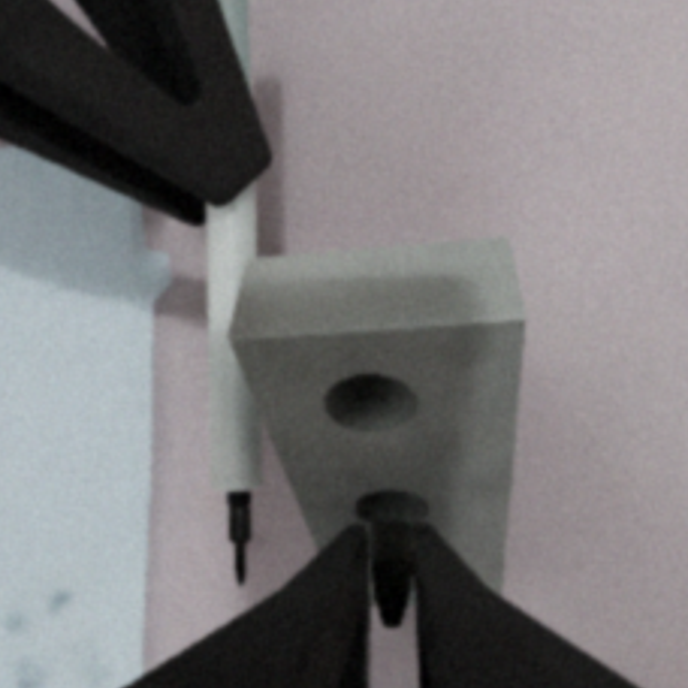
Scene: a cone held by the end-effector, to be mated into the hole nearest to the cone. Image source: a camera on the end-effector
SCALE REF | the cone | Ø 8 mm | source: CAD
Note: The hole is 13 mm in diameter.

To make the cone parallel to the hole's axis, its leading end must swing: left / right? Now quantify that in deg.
0 deg
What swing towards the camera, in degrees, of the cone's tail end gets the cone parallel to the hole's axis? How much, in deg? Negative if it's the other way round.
5
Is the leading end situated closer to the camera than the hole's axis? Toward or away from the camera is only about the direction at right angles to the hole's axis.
No
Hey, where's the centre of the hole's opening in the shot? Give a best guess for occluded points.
(391, 509)
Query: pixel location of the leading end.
(391, 528)
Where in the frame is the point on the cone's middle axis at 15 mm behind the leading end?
(392, 619)
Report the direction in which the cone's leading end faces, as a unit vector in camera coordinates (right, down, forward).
[0.02, -0.78, 0.63]
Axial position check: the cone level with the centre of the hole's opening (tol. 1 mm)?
Yes
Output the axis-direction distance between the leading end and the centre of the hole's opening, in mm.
0.9 mm
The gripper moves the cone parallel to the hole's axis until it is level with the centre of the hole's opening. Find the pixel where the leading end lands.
(391, 523)
